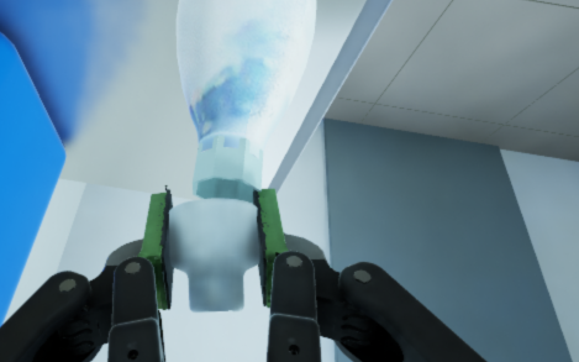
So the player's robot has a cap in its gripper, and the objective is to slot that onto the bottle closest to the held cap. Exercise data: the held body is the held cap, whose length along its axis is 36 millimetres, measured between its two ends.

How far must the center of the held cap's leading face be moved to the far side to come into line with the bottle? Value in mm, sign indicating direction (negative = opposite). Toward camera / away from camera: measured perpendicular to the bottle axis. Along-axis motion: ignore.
3.1
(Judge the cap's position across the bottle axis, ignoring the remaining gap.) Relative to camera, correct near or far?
Far
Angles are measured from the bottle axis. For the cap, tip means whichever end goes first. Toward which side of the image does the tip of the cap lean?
Left
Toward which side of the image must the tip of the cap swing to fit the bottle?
Right
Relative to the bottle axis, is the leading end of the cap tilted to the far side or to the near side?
near side
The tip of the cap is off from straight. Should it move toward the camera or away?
away
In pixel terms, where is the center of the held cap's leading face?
(213, 209)
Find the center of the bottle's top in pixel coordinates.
(225, 192)
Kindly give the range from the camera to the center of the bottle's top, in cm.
15.6 cm
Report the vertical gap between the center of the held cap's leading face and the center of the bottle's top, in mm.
9.3
